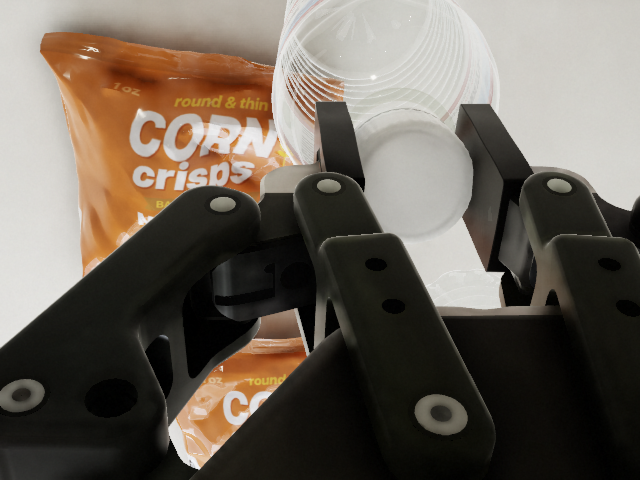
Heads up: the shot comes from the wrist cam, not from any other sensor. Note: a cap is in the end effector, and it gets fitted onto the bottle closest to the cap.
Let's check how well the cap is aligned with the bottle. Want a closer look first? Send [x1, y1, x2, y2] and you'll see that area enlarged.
[250, 70, 490, 310]
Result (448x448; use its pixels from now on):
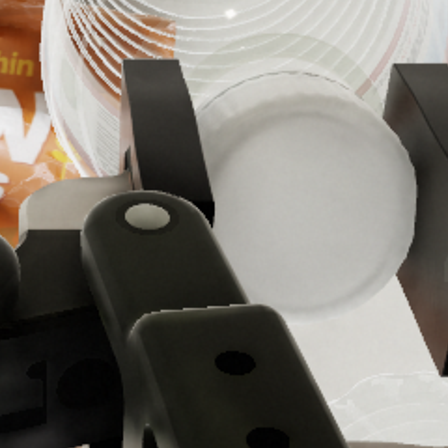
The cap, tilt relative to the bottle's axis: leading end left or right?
Left
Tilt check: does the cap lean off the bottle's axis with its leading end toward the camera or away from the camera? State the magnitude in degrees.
Away, 7°
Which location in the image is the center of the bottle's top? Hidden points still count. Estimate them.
(274, 146)
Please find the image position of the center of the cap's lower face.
(281, 182)
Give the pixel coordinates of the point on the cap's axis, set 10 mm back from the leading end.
(295, 205)
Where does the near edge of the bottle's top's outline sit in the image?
(246, 40)
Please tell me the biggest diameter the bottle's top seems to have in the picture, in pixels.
230 px
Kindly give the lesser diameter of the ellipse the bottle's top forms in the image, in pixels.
209 px
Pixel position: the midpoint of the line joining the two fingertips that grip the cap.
(275, 129)
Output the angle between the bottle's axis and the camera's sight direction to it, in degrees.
23°
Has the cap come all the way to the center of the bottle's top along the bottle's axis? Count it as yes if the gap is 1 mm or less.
No
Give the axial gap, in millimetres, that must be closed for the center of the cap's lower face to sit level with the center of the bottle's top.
12 mm
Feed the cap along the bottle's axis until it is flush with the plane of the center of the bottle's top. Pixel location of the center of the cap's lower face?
(271, 147)
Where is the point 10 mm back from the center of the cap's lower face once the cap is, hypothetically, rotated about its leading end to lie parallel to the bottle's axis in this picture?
(289, 216)
